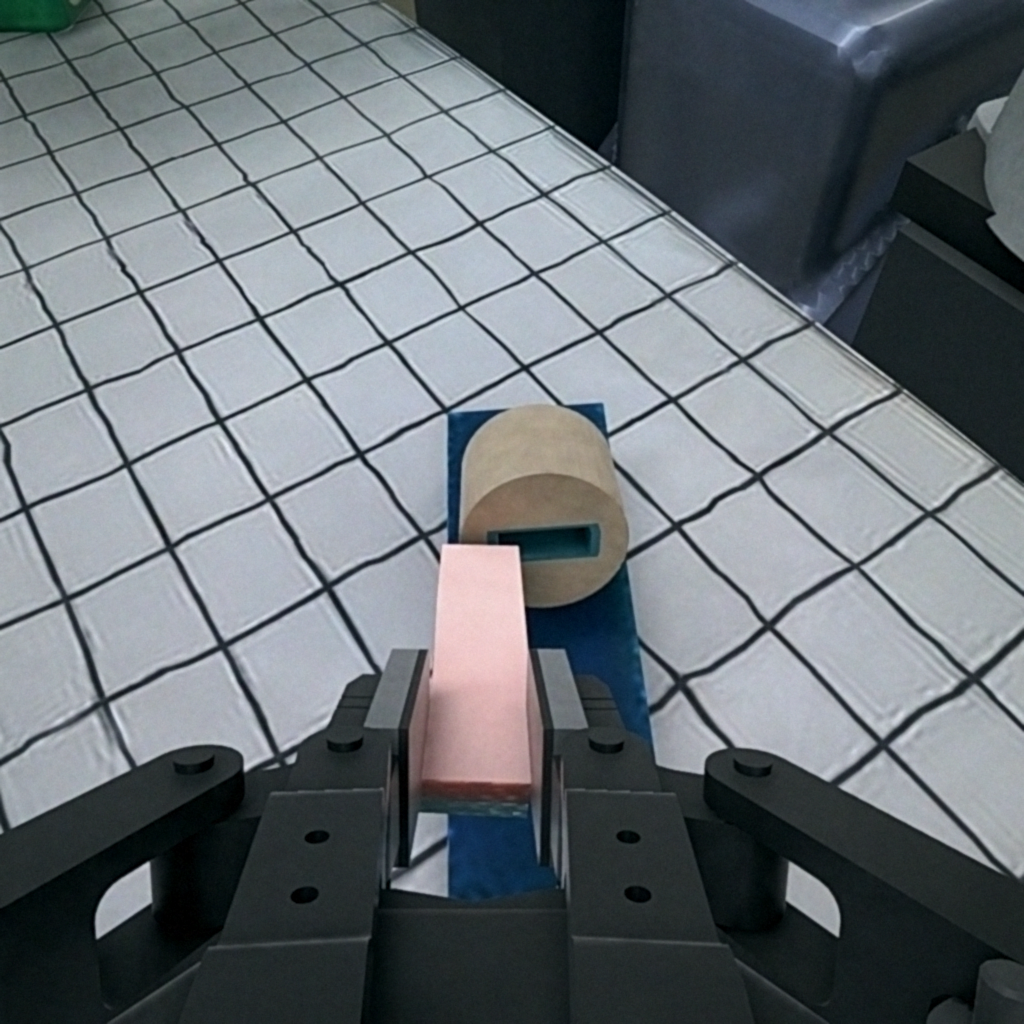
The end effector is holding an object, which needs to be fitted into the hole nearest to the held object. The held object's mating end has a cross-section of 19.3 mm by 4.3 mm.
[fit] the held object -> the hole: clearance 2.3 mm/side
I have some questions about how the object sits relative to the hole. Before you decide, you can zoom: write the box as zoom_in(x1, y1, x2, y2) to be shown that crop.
zoom_in(330, 380, 720, 770)
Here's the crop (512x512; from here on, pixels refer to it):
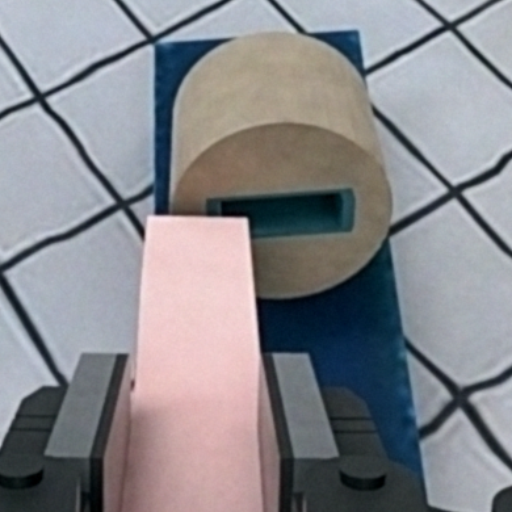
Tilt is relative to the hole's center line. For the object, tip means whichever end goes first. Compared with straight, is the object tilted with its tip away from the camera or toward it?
It's tilted with its tip away from the camera.
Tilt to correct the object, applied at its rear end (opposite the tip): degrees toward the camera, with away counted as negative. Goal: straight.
-2.6°
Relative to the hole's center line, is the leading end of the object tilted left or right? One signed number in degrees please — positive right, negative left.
0.1
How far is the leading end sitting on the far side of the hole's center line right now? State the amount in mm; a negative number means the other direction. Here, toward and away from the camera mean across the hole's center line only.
-1.3
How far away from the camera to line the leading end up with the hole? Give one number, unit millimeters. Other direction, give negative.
1.3
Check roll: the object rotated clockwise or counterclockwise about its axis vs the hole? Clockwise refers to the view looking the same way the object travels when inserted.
Clockwise
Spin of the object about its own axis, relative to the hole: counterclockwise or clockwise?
Clockwise
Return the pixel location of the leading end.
(197, 224)
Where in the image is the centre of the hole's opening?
(281, 215)
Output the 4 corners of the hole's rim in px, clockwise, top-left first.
(217, 200), (343, 192), (343, 229), (220, 237)
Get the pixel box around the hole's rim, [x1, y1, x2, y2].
[217, 192, 343, 237]
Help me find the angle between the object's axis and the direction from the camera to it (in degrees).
34.9
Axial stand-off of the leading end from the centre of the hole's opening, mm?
3.3 mm
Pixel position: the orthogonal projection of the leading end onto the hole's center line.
(282, 225)
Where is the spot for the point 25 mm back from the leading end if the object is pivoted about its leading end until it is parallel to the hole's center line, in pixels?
(197, 313)
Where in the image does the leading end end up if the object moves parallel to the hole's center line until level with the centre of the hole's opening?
(197, 213)
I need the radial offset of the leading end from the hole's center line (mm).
16.0
